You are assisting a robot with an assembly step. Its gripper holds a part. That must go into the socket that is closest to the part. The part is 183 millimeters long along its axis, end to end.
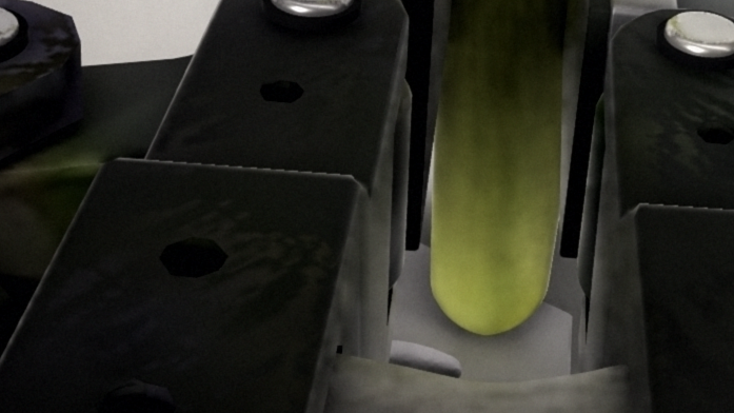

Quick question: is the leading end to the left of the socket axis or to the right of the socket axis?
right
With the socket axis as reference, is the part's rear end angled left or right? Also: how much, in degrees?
0°
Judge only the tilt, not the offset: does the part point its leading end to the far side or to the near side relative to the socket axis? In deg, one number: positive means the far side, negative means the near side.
+1
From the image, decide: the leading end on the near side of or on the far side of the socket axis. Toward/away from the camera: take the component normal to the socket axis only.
far side
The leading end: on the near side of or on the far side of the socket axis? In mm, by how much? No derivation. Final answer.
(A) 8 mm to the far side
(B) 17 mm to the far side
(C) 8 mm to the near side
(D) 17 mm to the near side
A
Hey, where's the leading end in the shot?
(486, 315)
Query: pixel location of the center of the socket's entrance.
(388, 366)
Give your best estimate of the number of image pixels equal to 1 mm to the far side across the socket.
6.6
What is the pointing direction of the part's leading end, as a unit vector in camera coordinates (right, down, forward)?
[-0.12, 0.85, 0.51]
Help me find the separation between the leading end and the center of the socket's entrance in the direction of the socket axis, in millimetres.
1 mm
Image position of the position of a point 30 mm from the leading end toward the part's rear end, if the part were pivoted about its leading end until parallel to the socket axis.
(507, 86)
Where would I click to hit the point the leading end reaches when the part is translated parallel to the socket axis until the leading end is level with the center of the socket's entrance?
(486, 321)
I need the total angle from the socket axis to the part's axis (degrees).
1°
